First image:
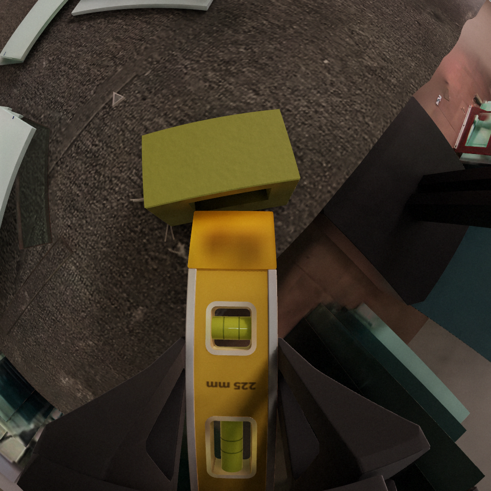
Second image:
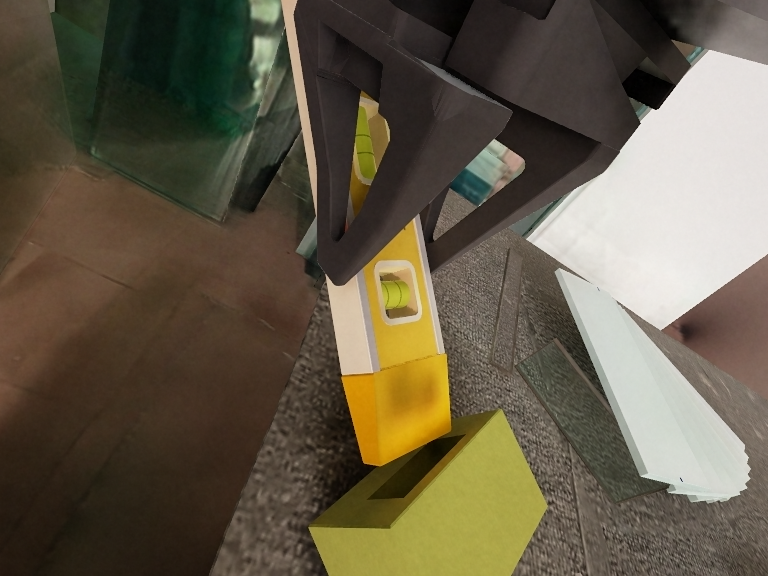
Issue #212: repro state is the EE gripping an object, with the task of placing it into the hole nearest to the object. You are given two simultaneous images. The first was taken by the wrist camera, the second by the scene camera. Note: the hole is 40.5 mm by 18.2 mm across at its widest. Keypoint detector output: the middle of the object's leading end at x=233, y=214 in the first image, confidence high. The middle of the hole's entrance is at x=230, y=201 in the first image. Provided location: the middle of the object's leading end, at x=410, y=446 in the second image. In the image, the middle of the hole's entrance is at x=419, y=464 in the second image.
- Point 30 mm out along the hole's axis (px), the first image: x=241, y=258
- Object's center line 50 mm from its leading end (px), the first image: x=231, y=316
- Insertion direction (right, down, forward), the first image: [-0.18, -0.97, 0.13]
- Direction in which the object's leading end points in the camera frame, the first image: [0.00, -0.95, 0.31]
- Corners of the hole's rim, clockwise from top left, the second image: x=366, y=499, x=431, y=440, x=466, y=434, x=403, y=497
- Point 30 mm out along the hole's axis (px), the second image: x=384, y=387
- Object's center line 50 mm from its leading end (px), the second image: x=386, y=309
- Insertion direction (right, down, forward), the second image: [0.42, 0.90, -0.08]
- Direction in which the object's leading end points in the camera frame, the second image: [0.17, 0.98, -0.09]
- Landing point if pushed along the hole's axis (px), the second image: x=419, y=465
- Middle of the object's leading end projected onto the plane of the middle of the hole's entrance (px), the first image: x=231, y=200

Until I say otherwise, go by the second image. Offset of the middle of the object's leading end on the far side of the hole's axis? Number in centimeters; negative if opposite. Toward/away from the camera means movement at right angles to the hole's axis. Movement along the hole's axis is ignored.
-0.02

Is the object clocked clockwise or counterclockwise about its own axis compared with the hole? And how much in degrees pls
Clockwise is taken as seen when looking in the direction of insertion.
Clockwise, 2.5°

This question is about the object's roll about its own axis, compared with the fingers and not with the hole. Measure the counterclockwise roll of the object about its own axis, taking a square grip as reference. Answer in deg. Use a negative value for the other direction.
2.3

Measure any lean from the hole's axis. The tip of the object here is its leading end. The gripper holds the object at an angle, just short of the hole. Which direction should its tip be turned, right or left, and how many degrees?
Right, 14.9 degrees

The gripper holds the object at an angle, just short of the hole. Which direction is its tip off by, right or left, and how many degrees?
Left, 14.9 degrees
